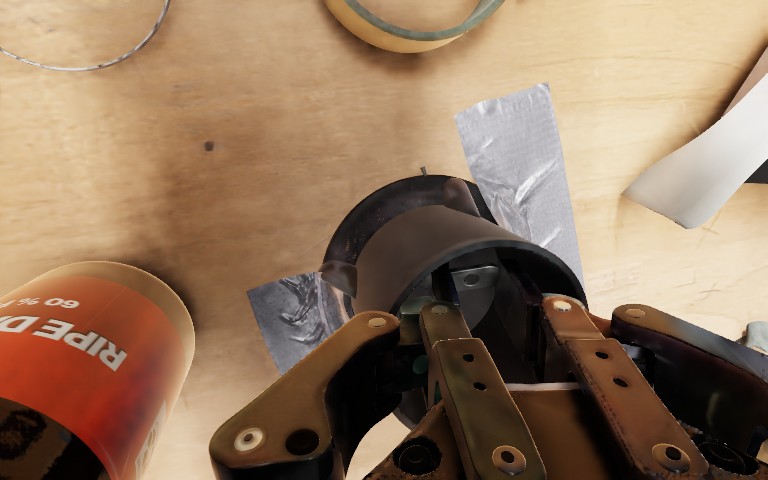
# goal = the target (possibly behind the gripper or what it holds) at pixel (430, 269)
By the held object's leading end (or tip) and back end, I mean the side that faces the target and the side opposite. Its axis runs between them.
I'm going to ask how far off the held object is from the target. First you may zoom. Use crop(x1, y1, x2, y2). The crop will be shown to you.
crop(390, 180, 520, 310)
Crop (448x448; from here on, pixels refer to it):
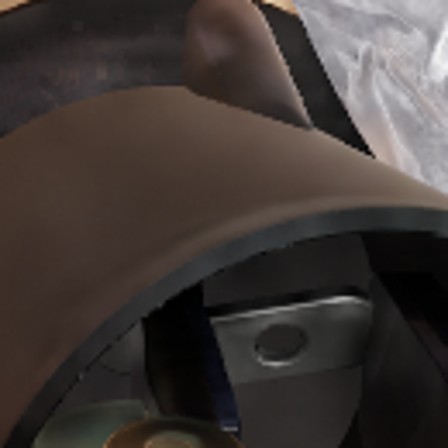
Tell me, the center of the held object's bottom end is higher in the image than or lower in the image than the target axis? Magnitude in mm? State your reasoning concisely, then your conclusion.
Leading end at (275, 330), target at (140, 307)
Gap along the axis ≈ 33.8 mm
Pushed straight on, it lands at (177, 251)
Its miss has a component of 53.9 px up in the image
Scale that way ≈ 6.94 px/mm
Offset = 53.9 / 6.94 = 7.8 mm
=> Higher, 7.8 mm
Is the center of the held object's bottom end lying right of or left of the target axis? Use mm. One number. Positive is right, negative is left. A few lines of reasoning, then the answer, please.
Leading end at (275, 330), target at (140, 307)
Gap along the axis ≈ 33.8 mm
Pushed straight on, it lands at (177, 251)
Its miss has a component of 35.8 px right
Scale that way ≈ 6.94 px/mm
Offset = 35.8 / 6.94 = 5.2 mm
=> 5.2
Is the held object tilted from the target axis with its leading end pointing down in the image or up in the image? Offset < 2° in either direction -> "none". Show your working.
Leading end at (275, 330)
10 mm back along its center line: (291, 380)
If it were straight, that would be at (312, 360)
The difference has a component of 20.4 px down in the image
At about 8.62 px/mm, that's 20.4 / 8.62 = 2.4 mm
Its back end leans asin(2.4 / 10) = 14° that way, so its leading end points up in the image
=> Up
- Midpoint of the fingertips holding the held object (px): (275, 351)
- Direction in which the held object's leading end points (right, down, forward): [0.00, -0.47, 0.88]
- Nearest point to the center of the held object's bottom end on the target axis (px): (230, 396)
